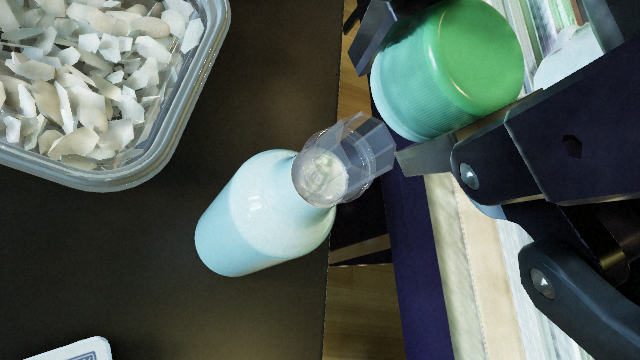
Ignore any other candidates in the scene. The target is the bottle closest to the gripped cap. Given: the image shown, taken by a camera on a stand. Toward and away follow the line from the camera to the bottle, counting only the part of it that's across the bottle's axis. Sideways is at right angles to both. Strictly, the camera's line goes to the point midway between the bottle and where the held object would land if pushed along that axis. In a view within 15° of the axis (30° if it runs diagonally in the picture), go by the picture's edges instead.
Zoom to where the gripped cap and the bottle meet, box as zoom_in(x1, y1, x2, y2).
zoom_in(250, 0, 540, 290)
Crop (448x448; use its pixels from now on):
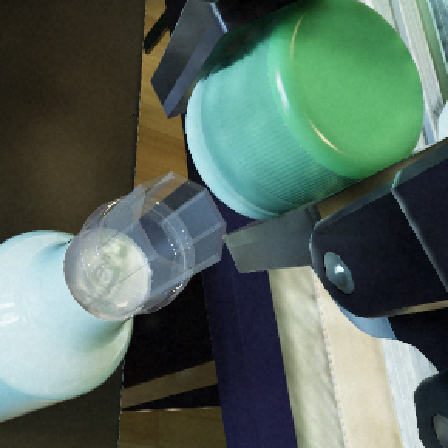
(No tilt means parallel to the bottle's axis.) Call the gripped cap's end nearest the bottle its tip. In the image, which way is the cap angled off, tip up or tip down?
Tip up
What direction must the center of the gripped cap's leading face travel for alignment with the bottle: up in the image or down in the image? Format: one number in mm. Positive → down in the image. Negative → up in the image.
3.5
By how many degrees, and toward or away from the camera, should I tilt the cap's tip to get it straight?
6.1 degrees, toward the camera.
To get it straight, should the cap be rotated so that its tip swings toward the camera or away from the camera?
Toward the camera
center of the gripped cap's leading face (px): (257, 140)
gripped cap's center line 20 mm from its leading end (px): (356, 81)
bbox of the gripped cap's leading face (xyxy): [184, 61, 323, 221]
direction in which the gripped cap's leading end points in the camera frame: [-0.40, 0.17, 0.90]
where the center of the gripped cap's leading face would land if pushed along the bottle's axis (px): (173, 204)
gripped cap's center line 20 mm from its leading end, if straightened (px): (357, 64)
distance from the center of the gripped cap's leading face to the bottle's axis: 3.6 mm
